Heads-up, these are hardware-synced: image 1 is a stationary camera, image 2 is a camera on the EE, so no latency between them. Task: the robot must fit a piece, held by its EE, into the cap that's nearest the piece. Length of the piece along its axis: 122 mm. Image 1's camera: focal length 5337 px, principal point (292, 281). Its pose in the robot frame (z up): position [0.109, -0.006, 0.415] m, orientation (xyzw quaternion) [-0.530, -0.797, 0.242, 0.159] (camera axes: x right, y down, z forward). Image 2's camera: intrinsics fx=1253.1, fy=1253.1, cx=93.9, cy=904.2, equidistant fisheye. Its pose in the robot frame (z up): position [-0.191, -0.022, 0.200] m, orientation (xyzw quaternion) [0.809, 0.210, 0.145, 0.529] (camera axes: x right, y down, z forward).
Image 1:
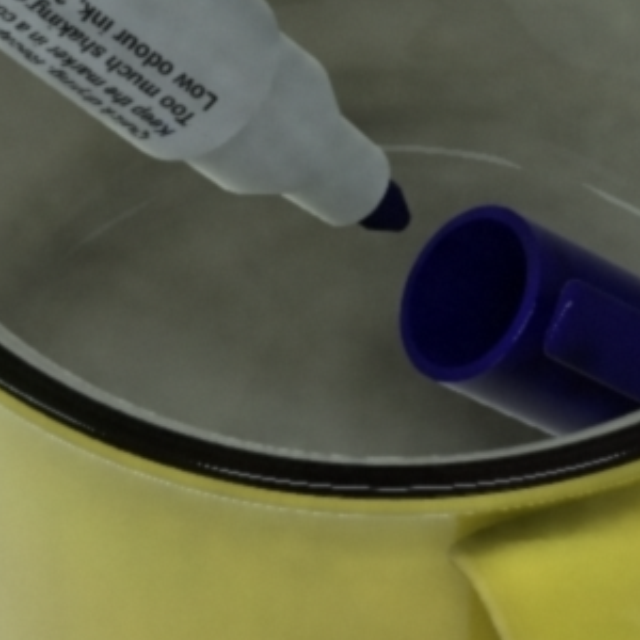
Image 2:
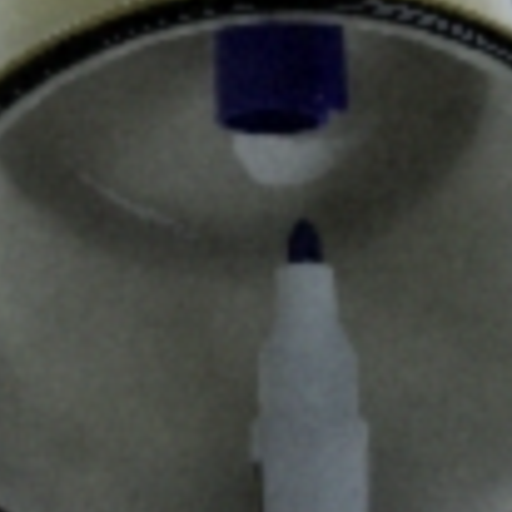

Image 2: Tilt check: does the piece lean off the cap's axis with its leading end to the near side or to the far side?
far side

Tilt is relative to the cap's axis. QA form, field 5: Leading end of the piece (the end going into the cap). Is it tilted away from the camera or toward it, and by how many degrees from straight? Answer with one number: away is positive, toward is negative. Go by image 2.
9°

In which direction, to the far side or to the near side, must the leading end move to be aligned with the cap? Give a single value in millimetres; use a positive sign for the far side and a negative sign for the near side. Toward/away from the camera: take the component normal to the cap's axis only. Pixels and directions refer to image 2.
6
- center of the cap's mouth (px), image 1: (467, 292)
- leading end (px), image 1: (404, 223)
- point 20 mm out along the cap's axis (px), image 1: (304, 213)
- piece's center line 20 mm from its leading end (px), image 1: (262, 118)
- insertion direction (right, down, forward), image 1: [0.68, 0.32, 0.66]
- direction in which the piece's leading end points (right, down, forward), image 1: [0.57, 0.40, 0.72]
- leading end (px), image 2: (303, 219)
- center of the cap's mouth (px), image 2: (271, 122)
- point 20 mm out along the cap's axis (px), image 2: (275, 257)
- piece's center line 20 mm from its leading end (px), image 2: (308, 360)
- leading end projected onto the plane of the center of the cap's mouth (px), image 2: (299, 110)
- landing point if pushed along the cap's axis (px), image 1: (530, 285)

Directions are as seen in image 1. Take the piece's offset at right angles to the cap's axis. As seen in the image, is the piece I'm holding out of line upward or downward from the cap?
upward

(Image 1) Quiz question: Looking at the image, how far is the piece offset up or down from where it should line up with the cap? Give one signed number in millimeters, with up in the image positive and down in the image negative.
+3 mm

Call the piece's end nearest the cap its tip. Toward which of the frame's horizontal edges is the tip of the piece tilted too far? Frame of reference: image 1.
Toward the bottom edge

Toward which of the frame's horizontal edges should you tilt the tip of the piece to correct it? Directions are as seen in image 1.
Toward the top edge
